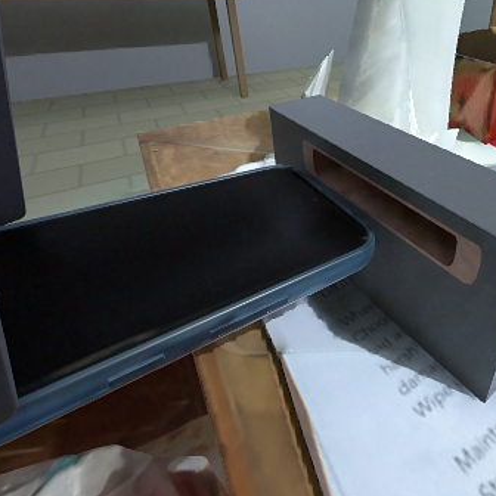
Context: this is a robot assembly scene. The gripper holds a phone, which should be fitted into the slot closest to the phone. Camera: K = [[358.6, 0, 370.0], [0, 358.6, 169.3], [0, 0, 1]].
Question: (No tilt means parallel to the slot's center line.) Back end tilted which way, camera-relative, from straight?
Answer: Toward the camera.
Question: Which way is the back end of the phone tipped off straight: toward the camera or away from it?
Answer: The back end is tipped toward the camera.
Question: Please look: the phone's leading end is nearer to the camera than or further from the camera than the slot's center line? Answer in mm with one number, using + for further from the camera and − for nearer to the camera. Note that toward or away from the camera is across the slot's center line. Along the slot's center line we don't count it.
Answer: +27
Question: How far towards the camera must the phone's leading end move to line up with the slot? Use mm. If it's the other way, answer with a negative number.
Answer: +27
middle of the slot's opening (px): [370, 198]
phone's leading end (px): [331, 201]
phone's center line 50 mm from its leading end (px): [221, 237]
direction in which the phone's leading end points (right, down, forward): [0.77, -0.22, 0.60]
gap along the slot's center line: 3 mm
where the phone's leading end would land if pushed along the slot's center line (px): [336, 199]
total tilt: 5°
